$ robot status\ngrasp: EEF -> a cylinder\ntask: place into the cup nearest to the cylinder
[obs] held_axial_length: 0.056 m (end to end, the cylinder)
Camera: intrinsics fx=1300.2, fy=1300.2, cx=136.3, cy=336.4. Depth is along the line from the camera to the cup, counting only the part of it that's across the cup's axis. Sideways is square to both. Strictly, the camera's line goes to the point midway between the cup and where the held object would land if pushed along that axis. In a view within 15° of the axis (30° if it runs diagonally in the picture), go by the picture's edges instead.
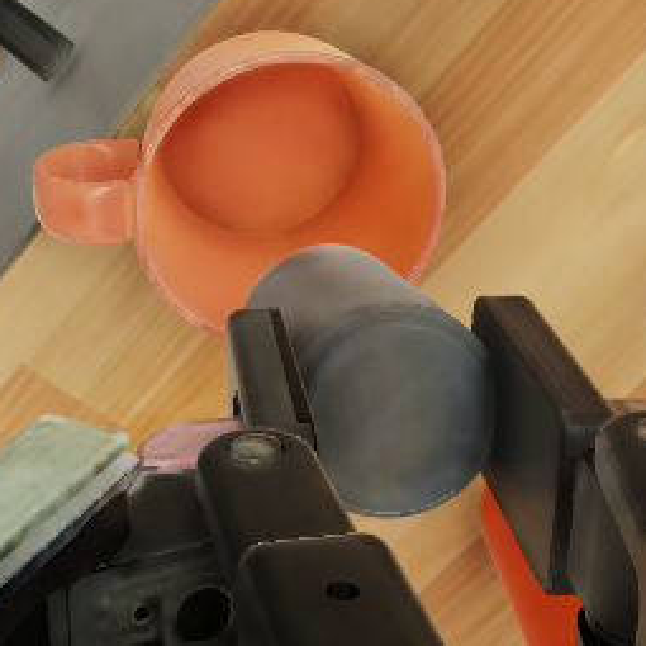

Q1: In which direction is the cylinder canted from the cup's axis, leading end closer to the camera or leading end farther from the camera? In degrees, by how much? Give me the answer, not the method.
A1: farther, 15°
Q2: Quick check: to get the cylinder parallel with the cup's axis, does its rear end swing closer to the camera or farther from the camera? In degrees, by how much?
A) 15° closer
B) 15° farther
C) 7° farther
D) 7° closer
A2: B
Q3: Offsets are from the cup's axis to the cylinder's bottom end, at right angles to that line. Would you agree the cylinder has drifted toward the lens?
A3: No
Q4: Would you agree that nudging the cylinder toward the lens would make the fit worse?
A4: No
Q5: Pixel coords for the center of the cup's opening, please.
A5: (289, 209)
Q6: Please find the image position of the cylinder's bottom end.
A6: (325, 329)
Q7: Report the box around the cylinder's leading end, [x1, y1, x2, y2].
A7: [239, 243, 411, 413]
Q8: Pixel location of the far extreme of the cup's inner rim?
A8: (338, 329)
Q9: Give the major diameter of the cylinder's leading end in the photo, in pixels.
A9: 175 px
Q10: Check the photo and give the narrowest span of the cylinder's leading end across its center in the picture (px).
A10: 167 px
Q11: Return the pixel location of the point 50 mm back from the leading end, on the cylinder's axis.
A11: (388, 409)
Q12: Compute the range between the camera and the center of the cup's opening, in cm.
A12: 24.2 cm
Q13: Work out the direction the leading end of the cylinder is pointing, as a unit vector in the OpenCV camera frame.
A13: [-0.01, -0.20, 0.98]
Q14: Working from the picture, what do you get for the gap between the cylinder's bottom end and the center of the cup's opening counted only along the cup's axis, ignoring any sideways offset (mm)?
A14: 35 mm
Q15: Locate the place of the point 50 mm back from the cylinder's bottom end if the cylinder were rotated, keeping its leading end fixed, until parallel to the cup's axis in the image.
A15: (396, 503)
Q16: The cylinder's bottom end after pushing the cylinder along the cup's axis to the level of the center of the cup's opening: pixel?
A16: (292, 245)
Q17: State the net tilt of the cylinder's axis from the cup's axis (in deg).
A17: 15°
